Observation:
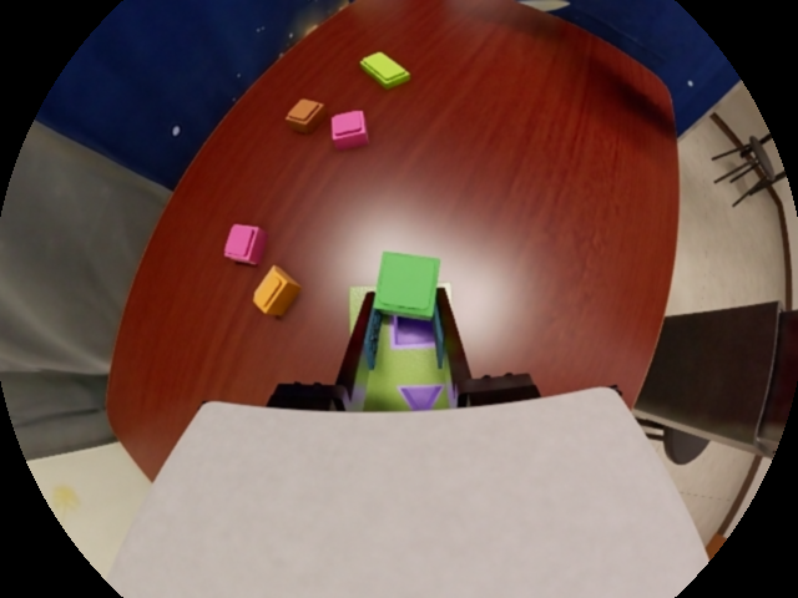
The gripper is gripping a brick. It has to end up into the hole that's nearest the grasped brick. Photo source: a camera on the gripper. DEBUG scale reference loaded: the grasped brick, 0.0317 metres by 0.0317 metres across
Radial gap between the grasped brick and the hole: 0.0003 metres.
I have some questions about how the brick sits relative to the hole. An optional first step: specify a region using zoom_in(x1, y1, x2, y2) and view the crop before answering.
zoom_in(310, 220, 480, 390)
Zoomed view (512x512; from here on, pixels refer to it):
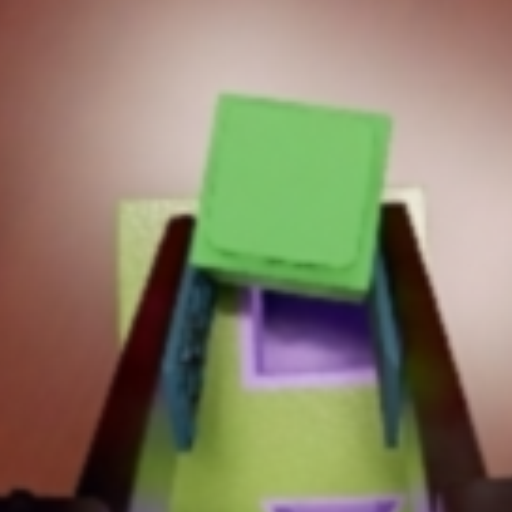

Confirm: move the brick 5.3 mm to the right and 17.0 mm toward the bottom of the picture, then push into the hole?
Not yet. Roll the brick 11 degrees anticlockwise, as seen from its tail end. Then make that move, and guide it straight in.

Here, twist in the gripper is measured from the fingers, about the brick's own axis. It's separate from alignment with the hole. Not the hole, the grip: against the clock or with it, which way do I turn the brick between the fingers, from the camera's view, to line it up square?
against

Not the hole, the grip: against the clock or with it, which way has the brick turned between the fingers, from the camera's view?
with

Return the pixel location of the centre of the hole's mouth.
(325, 299)

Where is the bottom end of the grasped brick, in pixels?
(300, 221)

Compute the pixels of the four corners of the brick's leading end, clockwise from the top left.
(241, 142), (381, 162), (361, 303), (218, 281)

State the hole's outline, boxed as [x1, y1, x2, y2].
[249, 222, 402, 375]

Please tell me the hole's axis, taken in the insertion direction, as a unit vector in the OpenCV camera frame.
[0.08, 0.12, 0.99]

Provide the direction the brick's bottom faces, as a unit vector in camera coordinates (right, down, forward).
[0.08, 0.13, 0.99]

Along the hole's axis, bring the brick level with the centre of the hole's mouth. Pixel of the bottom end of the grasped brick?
(301, 222)
